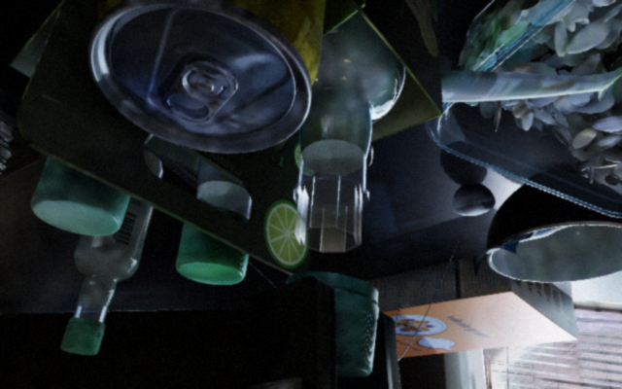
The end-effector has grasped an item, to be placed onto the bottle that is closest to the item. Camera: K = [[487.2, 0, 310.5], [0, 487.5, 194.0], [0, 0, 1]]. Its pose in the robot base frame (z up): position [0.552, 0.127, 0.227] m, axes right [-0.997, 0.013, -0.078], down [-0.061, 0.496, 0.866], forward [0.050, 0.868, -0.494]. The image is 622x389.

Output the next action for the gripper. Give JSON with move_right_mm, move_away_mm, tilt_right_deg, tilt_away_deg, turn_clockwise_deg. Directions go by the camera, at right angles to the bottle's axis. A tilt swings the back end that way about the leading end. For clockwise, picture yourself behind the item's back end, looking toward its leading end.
{"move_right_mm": -2.0, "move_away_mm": 9.9, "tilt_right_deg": 4, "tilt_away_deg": -2, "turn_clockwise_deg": 0}
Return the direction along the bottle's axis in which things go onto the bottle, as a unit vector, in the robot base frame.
[0.00, 0.00, -1.00]
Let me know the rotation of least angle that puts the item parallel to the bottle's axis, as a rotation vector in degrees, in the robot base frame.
[2, -4, 0]
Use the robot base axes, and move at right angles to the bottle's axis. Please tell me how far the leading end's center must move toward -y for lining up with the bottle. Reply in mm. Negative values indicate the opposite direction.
-9.9
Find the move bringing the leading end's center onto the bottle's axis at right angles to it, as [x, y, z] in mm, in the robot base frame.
[2.0, 9.9, 0.0]
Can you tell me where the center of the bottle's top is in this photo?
[328, 239]
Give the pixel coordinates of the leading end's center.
[332, 287]
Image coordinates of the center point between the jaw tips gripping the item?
[324, 304]
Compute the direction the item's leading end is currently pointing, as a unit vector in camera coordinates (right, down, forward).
[0.15, -0.88, 0.46]
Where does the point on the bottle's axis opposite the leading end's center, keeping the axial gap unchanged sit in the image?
[324, 298]
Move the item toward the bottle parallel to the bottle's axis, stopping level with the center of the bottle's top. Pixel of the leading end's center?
[335, 226]
